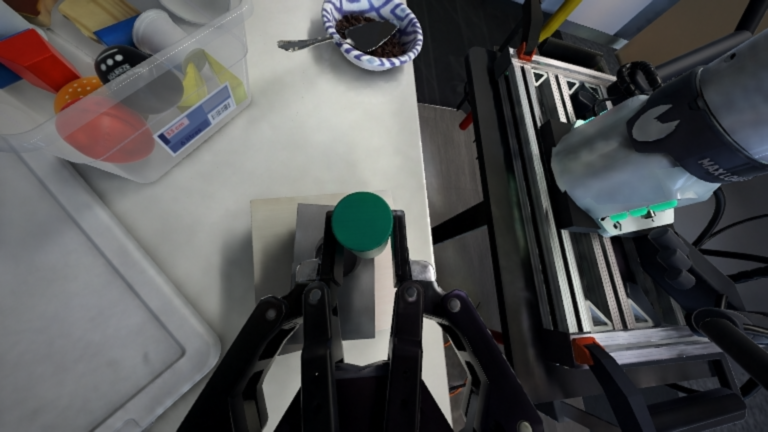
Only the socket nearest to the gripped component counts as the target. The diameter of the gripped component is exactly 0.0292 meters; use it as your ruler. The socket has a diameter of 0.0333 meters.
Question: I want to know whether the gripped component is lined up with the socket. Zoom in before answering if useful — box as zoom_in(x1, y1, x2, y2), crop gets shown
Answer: zoom_in(260, 180, 430, 350)
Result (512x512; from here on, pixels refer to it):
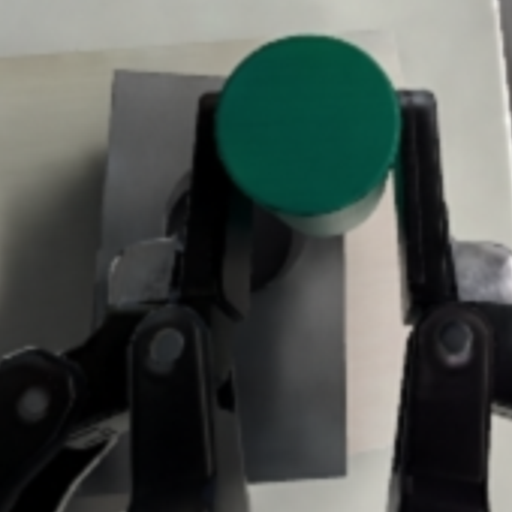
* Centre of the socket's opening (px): [237, 221]
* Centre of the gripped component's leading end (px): [325, 174]
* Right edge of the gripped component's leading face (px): [386, 175]
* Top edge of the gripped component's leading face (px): [325, 114]
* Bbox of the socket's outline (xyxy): [163, 152, 308, 294]
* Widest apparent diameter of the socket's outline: 145 px
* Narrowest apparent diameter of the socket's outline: 141 px
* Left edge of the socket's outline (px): [163, 218]
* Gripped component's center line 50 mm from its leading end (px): [312, 134]
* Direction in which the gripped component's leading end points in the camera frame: [-0.02, 0.23, 0.97]
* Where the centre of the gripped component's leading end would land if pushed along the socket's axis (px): [320, 178]
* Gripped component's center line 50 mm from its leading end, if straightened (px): [379, 119]
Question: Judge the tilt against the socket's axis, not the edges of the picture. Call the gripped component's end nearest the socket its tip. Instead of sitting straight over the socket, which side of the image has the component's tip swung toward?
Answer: Right
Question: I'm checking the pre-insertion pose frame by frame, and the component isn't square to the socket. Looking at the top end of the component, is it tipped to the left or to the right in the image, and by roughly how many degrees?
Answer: To the left, about 13°
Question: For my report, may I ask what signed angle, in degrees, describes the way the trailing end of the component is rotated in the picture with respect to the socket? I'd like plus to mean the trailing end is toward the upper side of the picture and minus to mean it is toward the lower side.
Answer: -4°
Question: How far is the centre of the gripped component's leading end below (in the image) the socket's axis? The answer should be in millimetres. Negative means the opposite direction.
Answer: -11.1
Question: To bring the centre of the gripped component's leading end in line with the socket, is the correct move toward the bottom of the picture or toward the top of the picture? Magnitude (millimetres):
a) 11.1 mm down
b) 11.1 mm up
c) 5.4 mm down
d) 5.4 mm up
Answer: a
